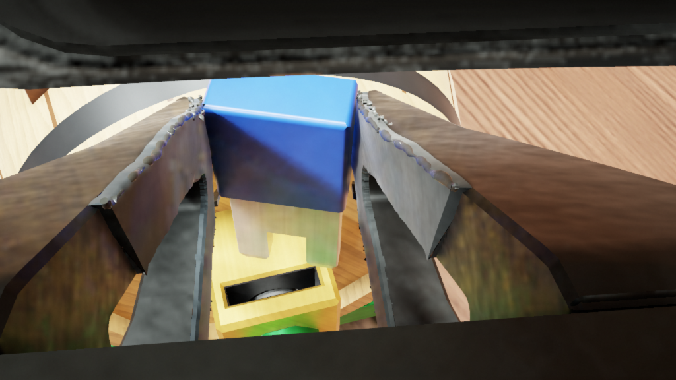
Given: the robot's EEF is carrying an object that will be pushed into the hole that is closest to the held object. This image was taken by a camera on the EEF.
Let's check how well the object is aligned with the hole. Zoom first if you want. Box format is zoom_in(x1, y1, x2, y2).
zoom_in(100, 30, 410, 340)
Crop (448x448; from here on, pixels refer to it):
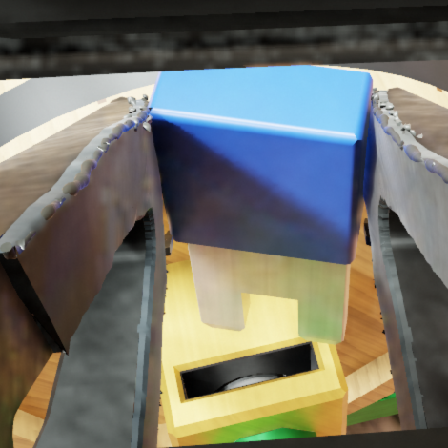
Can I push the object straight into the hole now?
Not yet. Roll the object 23° counterclockwise, as seen from its top. Shift the object 4.3 mm left and 2.2 mm farther from the camera. Then guide it straight in.
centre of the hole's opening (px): (249, 368)
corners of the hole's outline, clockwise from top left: (177, 368), (312, 337), (320, 367), (183, 399)
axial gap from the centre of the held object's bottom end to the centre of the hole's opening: 15.2 mm
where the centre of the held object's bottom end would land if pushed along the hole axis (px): (278, 377)
